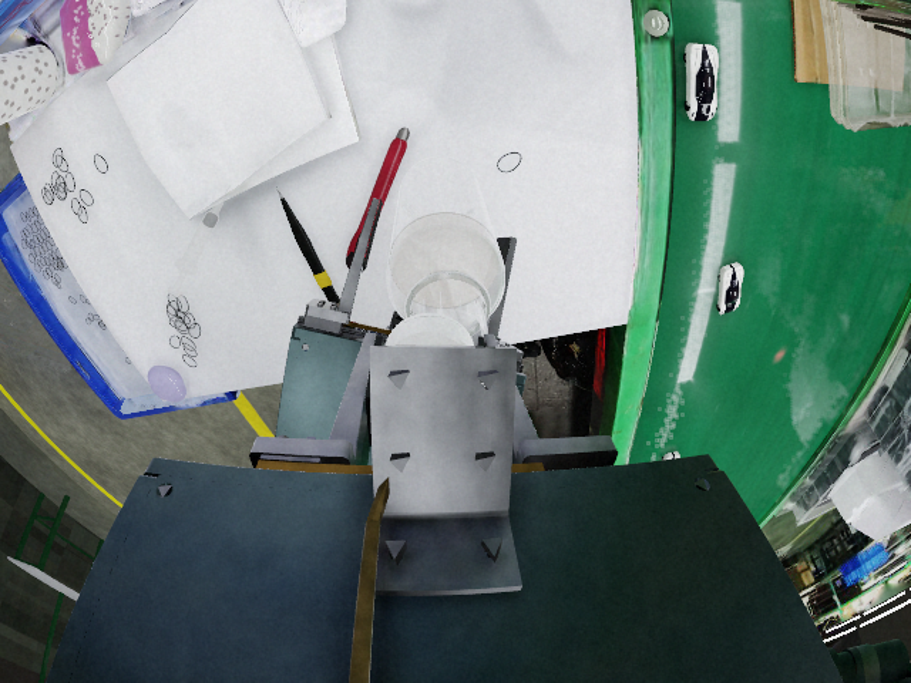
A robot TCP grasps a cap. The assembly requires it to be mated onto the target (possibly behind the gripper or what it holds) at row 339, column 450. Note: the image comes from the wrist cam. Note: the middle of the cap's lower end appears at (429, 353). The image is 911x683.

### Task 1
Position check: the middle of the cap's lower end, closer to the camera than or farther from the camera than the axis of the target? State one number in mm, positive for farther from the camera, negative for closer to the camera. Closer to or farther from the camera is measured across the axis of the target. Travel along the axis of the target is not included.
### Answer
+1.8
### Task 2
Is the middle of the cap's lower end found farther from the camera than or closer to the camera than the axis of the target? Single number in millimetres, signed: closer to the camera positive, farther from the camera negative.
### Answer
-1.8
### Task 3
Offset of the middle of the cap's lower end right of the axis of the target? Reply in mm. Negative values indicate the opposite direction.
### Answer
-9.3
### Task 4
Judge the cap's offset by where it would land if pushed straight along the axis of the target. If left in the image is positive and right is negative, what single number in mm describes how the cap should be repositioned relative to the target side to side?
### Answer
-9.3 mm
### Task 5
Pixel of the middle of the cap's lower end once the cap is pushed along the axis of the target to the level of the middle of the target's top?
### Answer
(429, 343)
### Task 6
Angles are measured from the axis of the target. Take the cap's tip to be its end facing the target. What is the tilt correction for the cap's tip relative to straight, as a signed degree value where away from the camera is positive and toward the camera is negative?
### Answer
-13°
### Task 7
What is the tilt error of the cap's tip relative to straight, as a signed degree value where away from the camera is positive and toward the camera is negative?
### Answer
+13°
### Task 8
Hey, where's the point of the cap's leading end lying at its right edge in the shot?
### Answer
(474, 351)
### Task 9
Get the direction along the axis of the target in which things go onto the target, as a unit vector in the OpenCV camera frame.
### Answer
[-0.06, -0.65, 0.76]
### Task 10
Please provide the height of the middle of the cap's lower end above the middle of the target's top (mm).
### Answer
6.6 mm
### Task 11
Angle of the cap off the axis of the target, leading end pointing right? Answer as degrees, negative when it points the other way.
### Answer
-1
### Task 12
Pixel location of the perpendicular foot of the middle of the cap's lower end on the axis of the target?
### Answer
(451, 349)
